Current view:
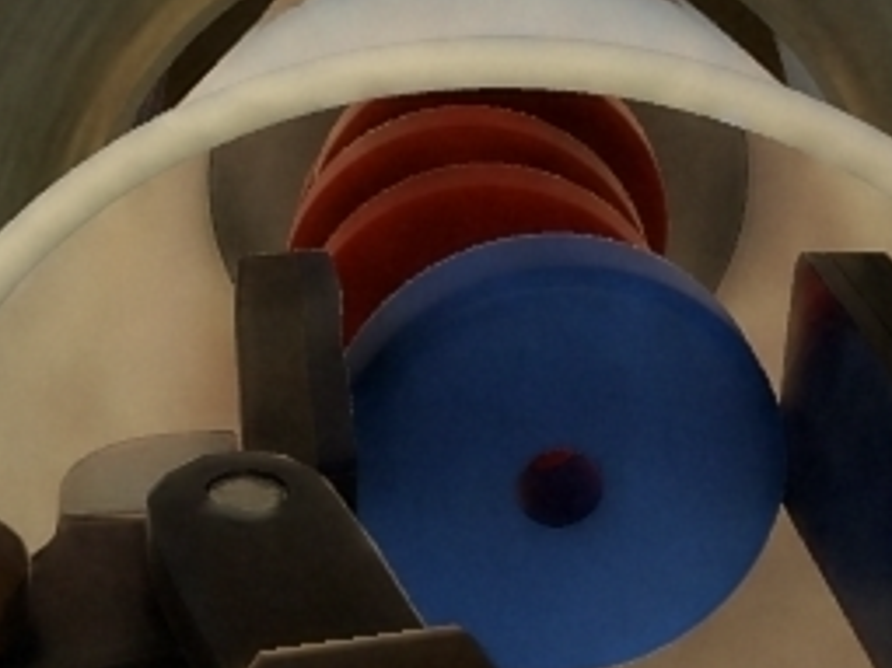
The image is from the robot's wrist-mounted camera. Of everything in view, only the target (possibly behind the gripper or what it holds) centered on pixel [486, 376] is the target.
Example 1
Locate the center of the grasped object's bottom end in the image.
(540, 430)
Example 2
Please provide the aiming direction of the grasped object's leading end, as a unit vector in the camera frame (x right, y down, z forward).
[-0.03, -0.35, 0.94]
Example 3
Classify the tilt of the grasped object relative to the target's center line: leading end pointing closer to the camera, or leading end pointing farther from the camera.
closer
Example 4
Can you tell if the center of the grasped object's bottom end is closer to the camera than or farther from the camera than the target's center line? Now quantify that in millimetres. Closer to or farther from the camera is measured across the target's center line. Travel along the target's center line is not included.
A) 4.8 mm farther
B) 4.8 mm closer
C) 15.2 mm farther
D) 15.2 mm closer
B
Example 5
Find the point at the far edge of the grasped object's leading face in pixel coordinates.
(554, 618)
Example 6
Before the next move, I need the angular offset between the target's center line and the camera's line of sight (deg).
24.6 degrees
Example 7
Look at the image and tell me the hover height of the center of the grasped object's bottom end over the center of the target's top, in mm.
22.1 mm
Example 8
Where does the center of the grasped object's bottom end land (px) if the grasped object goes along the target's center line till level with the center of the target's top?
(528, 326)
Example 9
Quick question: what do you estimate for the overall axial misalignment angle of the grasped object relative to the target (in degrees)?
6.5 degrees
